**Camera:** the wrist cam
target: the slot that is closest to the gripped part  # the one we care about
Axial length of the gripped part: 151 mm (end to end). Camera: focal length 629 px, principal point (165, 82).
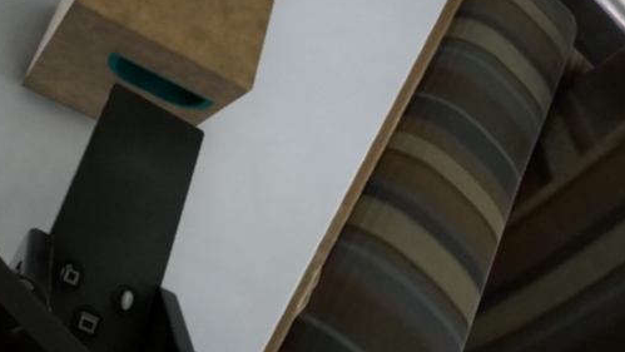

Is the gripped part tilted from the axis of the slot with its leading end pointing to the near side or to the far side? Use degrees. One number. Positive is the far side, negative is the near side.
9
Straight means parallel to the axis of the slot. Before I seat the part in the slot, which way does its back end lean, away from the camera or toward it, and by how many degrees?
Toward the camera, by 9 degrees.
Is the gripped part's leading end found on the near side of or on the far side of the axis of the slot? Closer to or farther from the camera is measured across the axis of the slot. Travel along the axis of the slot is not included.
Near side
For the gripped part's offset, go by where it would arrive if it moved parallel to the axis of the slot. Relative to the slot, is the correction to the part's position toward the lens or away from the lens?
Away from the lens
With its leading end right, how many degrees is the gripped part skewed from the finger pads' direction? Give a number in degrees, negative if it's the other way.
1
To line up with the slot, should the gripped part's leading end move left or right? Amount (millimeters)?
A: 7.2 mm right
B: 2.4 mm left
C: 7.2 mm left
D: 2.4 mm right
B
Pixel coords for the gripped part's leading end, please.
(153, 114)
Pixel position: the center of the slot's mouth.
(156, 85)
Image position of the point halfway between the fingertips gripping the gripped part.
(88, 287)
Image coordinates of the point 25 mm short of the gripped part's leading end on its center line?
(132, 171)
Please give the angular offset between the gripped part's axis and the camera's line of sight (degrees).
54
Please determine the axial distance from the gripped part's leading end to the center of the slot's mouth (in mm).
18.0
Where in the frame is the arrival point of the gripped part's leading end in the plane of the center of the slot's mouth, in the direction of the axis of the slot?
(166, 74)
